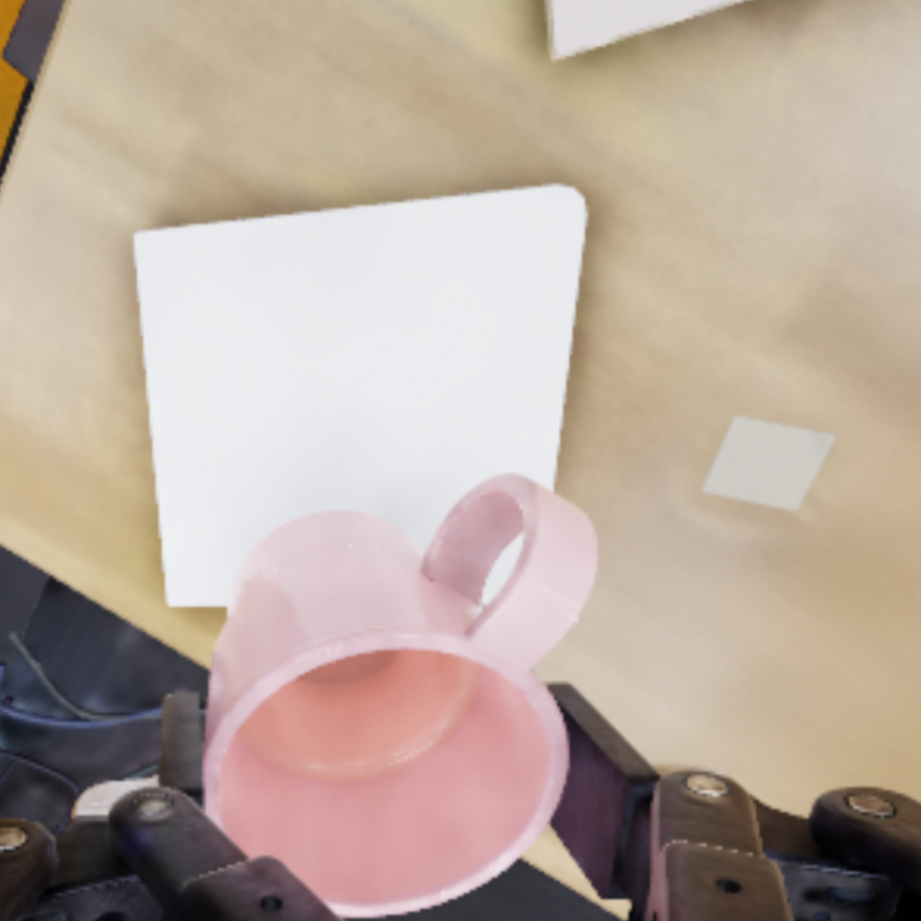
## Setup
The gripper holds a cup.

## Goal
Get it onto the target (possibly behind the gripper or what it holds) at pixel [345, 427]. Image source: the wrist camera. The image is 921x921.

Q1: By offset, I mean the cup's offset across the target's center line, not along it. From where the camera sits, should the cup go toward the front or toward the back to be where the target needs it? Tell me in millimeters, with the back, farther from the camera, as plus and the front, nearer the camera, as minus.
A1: -32.3 mm
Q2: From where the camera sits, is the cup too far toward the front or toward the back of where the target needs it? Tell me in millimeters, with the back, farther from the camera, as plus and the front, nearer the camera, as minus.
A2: +32.3 mm
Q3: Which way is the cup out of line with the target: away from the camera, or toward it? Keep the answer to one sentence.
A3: It is out of line away from the camera.
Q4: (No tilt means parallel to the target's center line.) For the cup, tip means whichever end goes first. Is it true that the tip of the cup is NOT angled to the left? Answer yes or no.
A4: no
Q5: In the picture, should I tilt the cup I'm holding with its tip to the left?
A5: No
